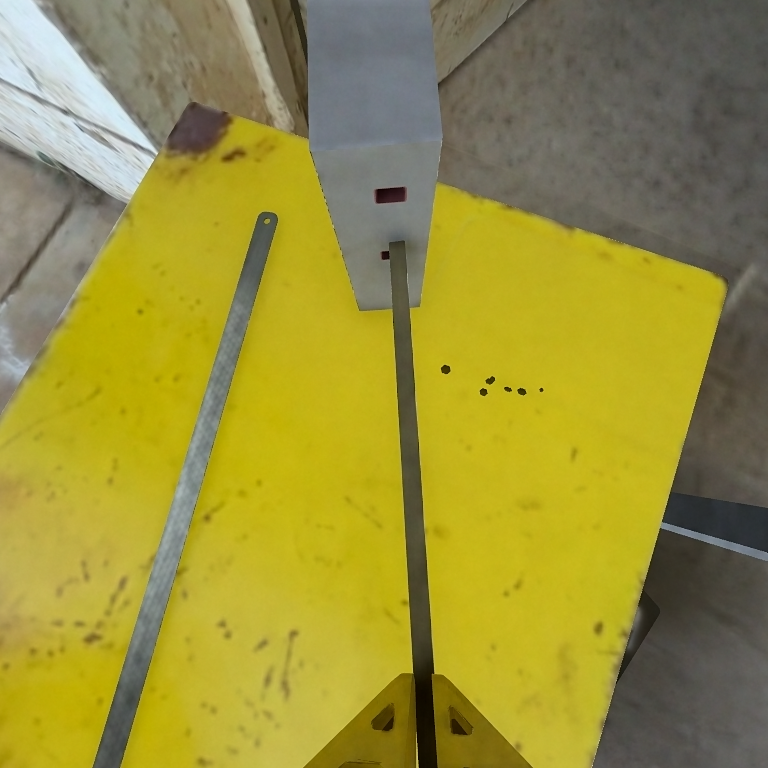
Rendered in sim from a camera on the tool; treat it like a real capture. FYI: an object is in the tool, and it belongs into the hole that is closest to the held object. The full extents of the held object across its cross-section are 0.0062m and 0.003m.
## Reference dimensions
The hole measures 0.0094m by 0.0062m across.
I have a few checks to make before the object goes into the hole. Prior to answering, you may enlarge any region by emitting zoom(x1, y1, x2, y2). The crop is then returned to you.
zoom(340, 200, 460, 320)
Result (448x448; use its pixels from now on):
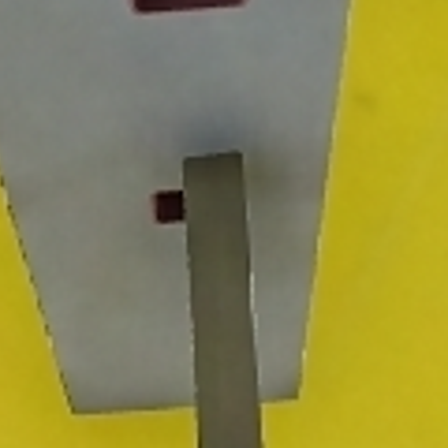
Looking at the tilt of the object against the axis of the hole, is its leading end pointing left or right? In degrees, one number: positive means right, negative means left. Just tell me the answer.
0
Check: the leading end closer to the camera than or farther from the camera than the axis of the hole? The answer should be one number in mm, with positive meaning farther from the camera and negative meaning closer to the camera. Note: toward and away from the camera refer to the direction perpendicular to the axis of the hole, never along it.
-9.7
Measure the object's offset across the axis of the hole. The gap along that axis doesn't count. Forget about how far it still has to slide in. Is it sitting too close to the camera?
Yes
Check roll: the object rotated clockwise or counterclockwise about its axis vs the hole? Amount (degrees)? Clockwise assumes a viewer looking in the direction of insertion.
Unclear from this view: probably between 6 degrees clockwise and 22 degrees counterclockwise. I'd look again from closer, or from another side.
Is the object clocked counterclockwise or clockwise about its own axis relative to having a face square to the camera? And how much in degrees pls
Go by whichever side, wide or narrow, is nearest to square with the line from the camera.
Hard to tell from this view: somewhere between 18 degrees clockwise and 10 degrees counterclockwise. A closer look or another angle would help.
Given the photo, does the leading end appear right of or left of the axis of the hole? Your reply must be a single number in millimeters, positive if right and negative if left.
+1.8
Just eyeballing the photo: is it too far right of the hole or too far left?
It's too far right.
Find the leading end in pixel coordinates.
[212, 160]
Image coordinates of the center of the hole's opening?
[198, 205]
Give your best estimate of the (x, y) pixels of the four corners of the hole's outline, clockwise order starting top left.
[153, 192], [241, 186], [240, 217], [156, 223]
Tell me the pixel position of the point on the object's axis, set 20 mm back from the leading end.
[224, 343]
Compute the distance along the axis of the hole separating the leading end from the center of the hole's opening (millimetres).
1.1 mm
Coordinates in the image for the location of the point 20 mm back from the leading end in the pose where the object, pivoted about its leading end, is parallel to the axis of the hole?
[224, 345]
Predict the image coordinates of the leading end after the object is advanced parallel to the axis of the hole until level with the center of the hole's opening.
[212, 151]
